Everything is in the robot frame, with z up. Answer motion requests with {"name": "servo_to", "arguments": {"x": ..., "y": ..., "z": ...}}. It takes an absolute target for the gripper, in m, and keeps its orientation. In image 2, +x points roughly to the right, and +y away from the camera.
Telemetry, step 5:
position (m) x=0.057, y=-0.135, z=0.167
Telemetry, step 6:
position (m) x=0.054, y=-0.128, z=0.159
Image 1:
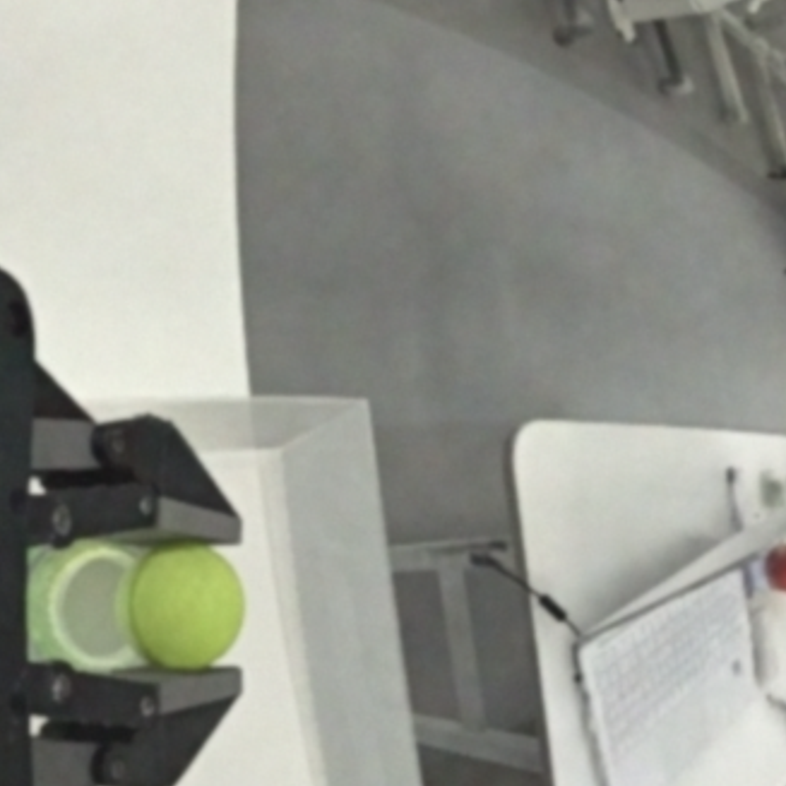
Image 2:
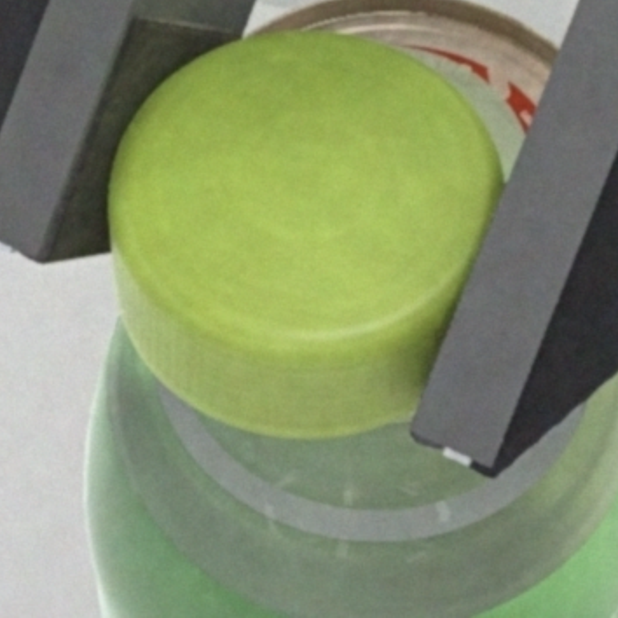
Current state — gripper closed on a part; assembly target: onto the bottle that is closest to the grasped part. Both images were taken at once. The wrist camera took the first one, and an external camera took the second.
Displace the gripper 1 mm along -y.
{"name": "servo_to", "arguments": {"x": 0.054, "y": -0.129, "z": 0.159}}

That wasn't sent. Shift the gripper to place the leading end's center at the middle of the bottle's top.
{"name": "servo_to", "arguments": {"x": 0.059, "y": -0.114, "z": 0.154}}
